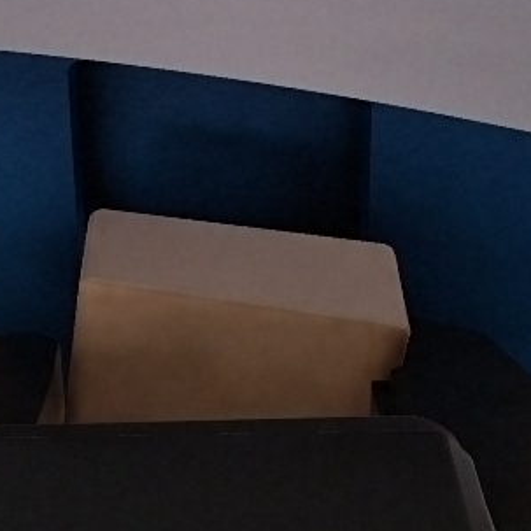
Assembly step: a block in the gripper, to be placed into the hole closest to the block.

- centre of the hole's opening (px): (221, 198)
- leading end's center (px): (221, 348)
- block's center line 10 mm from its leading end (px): (222, 407)
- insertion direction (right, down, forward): [0.03, -0.42, 0.91]
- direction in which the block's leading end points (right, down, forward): [0.04, -0.52, 0.85]
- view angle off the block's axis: 34.8°
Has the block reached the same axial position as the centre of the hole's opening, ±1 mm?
no
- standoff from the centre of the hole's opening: 14.7 mm
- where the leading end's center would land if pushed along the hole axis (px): (219, 285)
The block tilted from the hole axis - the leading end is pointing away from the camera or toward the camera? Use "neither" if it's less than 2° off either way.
toward
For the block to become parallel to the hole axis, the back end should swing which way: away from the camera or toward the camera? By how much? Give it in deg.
toward, 6.8°
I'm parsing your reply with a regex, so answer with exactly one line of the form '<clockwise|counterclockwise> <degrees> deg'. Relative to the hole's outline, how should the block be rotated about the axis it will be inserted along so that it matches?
counterclockwise 9.3 deg
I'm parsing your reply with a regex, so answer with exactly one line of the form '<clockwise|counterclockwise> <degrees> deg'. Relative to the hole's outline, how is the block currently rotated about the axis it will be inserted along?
clockwise 9.3 deg
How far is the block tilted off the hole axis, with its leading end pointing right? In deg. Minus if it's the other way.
0.8
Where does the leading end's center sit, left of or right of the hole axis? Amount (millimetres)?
left, 0.5 mm
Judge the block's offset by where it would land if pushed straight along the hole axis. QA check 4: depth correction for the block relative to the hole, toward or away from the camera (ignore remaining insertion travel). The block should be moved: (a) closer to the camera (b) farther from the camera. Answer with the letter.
a
